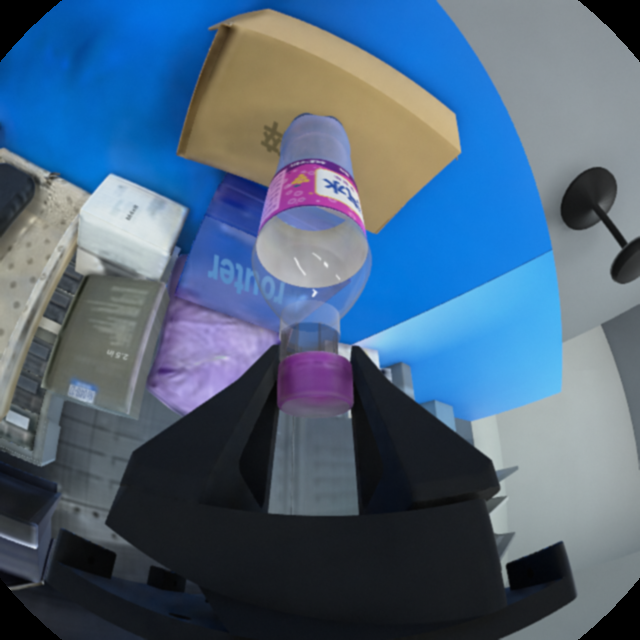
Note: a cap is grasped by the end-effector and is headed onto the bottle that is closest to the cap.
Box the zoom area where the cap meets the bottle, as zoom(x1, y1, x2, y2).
zoom(260, 340, 380, 460)
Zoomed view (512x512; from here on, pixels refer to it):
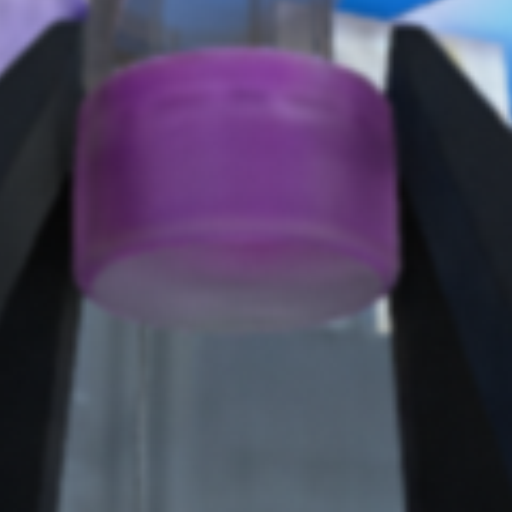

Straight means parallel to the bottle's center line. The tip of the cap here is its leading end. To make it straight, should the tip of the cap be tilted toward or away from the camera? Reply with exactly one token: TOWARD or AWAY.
TOWARD

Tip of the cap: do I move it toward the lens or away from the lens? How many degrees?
Toward the lens, 4°

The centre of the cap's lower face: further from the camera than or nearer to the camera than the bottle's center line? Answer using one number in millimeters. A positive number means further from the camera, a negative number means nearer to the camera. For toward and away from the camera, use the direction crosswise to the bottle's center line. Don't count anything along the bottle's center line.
2

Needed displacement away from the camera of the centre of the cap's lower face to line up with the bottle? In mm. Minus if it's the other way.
-2
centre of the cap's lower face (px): [235, 123]
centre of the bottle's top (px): [209, 103]
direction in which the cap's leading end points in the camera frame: [-0.02, -0.81, 0.59]
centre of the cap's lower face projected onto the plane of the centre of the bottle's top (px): [235, 109]
